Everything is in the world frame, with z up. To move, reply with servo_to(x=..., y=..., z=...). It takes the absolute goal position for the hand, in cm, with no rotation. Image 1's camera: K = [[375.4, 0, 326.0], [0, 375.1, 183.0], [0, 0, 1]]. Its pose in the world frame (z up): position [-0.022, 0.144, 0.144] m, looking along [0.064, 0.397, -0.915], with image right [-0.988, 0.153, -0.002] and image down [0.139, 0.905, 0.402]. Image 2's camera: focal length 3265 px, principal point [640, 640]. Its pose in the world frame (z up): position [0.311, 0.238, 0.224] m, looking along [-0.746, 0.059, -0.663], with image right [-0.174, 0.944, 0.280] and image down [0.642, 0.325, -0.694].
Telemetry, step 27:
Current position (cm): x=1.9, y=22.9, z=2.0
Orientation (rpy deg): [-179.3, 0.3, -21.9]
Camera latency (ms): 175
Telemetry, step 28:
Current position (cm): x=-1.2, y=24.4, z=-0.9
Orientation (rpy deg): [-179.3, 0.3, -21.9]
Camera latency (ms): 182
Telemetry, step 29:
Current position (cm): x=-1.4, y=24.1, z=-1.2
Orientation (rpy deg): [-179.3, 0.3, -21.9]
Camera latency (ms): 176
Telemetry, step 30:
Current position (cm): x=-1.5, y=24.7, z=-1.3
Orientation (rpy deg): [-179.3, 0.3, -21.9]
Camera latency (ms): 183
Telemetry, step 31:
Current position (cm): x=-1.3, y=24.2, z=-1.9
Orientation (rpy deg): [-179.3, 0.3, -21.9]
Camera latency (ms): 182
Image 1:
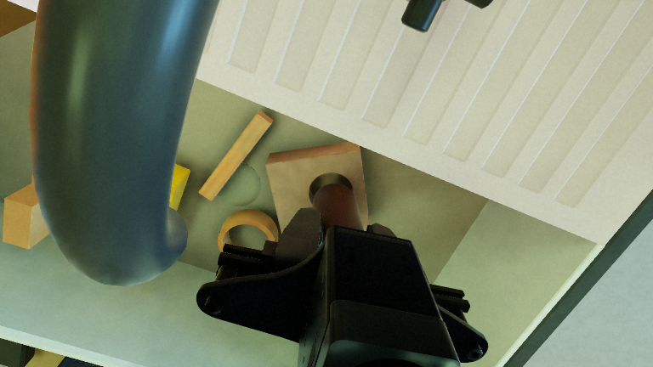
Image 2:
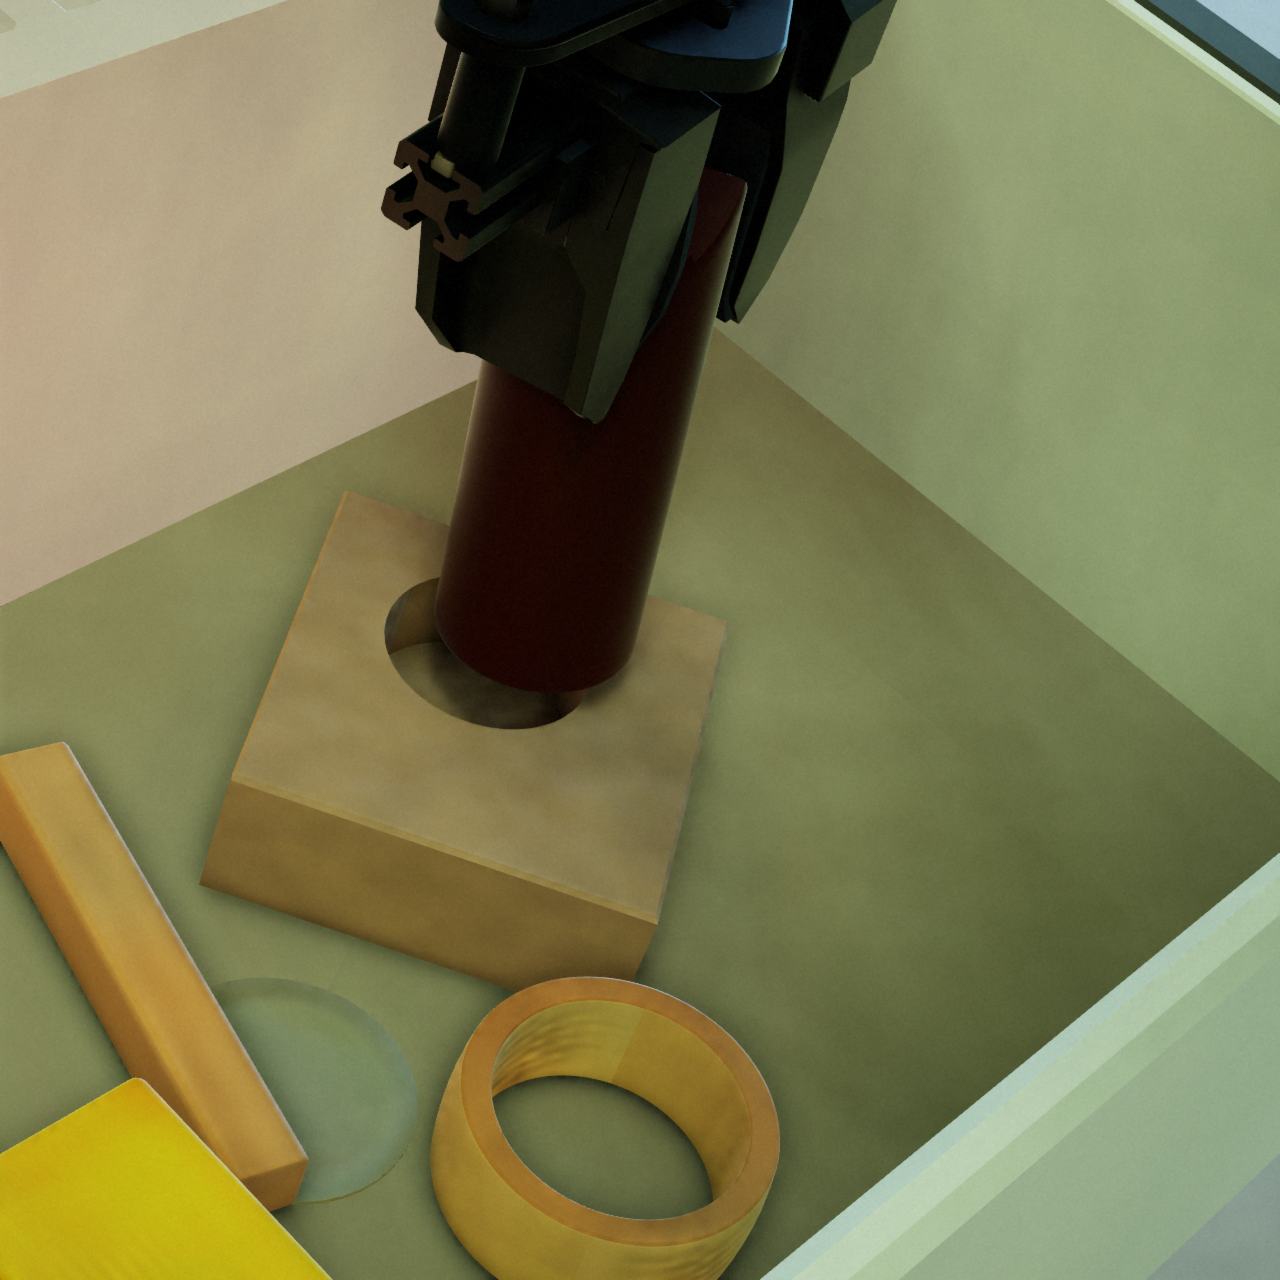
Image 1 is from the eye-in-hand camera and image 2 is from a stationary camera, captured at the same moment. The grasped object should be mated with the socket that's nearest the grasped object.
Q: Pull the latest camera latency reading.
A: 182 ms
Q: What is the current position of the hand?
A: x=-1.3, y=24.2, z=-1.9
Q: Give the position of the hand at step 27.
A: x=1.9, y=22.9, z=2.0
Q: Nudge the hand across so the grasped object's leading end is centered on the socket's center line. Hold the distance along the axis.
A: servo_to(x=-1.2, y=23.7, z=-1.9)
